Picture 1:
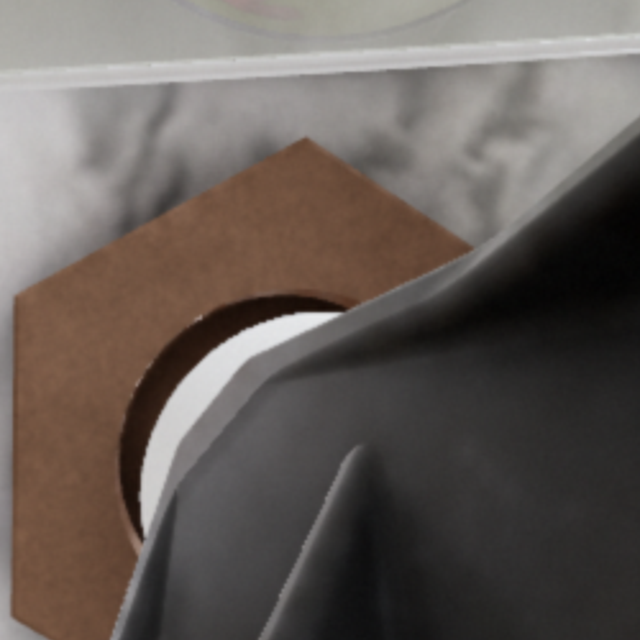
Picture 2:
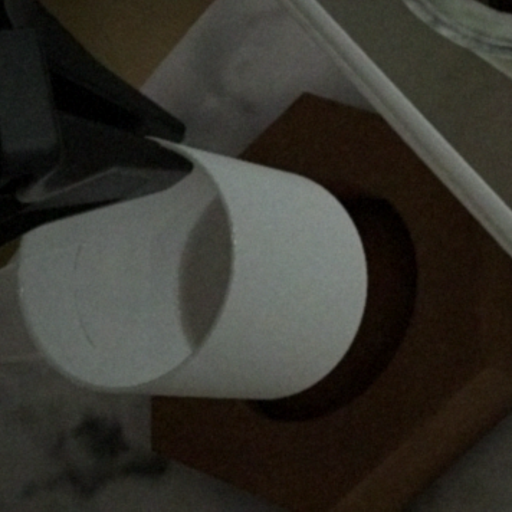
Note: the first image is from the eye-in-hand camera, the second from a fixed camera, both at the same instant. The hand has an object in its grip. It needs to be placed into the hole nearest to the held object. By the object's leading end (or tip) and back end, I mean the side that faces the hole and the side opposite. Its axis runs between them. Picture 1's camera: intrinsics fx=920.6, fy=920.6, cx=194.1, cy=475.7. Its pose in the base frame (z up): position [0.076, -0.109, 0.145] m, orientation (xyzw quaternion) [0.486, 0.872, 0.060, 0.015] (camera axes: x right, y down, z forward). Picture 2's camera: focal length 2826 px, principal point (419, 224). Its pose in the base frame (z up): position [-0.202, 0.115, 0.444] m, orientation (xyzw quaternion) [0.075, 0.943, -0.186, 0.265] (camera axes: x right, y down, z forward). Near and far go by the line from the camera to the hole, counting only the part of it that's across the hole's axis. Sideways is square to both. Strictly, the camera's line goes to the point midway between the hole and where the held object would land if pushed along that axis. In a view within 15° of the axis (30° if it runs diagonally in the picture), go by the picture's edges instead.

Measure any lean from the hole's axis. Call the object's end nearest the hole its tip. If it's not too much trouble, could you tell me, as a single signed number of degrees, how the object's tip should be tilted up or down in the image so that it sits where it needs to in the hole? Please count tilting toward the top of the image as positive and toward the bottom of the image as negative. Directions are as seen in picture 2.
-11°
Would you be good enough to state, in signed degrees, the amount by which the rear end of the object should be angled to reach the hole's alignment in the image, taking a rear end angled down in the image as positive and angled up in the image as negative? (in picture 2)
-11°
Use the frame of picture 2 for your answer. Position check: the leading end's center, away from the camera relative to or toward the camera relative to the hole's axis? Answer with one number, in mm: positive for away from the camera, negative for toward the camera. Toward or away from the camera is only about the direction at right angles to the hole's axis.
0.0
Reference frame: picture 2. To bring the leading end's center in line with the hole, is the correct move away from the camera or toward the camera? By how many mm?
0.0 mm
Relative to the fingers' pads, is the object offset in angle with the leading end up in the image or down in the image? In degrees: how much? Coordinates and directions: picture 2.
Down, 1°
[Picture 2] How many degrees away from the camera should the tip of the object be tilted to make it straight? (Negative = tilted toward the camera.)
-8°
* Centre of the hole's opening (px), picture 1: (291, 468)
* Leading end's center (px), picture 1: (306, 484)
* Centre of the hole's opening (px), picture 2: (309, 299)
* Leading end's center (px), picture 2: (273, 285)
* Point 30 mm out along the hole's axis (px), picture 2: (218, 252)
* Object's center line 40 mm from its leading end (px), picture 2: (151, 269)
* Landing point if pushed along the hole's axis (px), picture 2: (306, 302)
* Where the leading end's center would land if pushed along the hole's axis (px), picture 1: (293, 474)
